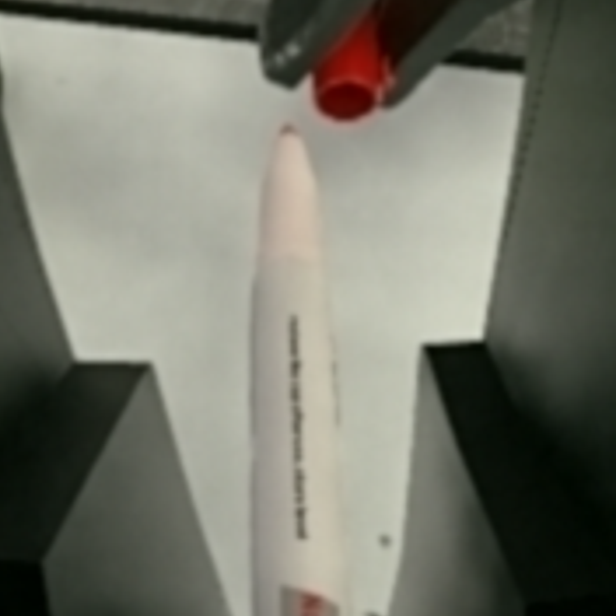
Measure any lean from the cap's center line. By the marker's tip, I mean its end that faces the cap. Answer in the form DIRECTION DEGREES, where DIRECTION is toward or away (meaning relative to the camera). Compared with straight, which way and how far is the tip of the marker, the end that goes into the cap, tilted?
away 11

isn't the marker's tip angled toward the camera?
no

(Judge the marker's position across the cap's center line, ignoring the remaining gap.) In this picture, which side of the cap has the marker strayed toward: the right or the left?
It has strayed toward the left.

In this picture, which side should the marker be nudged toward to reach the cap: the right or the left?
It should be nudged toward the right.

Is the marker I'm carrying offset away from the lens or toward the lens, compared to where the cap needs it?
It's offset toward the lens.

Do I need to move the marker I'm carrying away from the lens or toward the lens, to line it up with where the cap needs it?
I need to move it away from the lens.

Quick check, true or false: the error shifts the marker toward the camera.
True
